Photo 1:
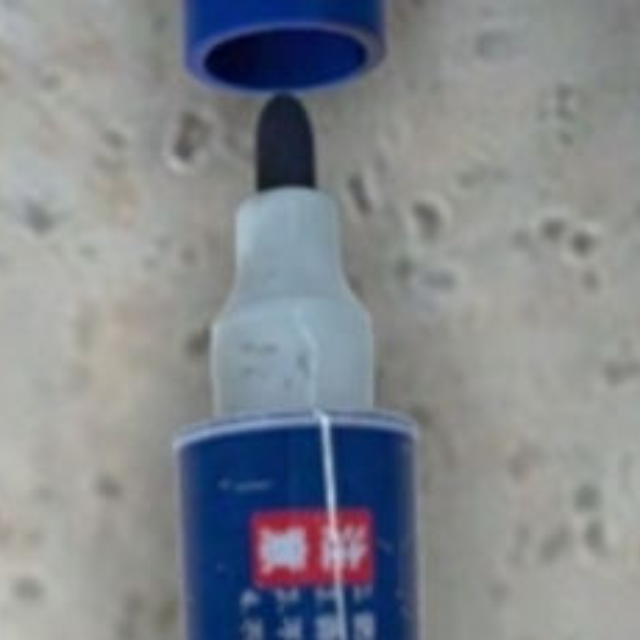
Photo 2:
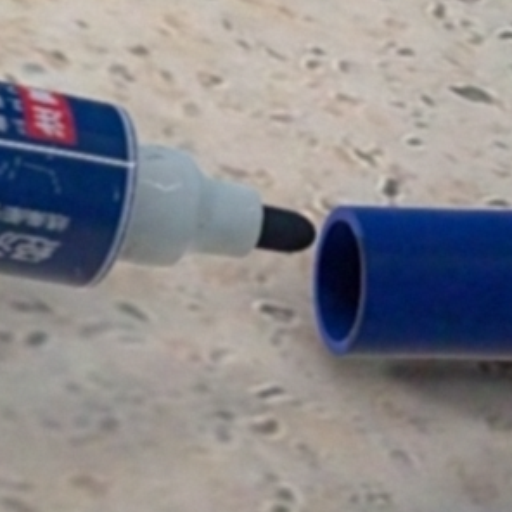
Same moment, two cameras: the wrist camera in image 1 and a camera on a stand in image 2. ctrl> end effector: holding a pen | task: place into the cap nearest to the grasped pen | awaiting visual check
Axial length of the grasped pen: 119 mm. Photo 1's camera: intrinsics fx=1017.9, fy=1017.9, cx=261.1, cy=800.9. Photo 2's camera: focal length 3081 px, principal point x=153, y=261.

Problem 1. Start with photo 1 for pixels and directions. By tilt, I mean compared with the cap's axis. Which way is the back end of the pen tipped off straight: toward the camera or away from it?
The back end is tipped toward the camera.
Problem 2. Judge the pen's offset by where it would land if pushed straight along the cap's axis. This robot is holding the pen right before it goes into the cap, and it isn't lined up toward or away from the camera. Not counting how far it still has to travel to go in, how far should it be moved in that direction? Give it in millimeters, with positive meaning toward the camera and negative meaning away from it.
-5.0 mm
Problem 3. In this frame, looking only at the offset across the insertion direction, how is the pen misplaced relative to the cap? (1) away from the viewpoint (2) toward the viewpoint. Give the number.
2
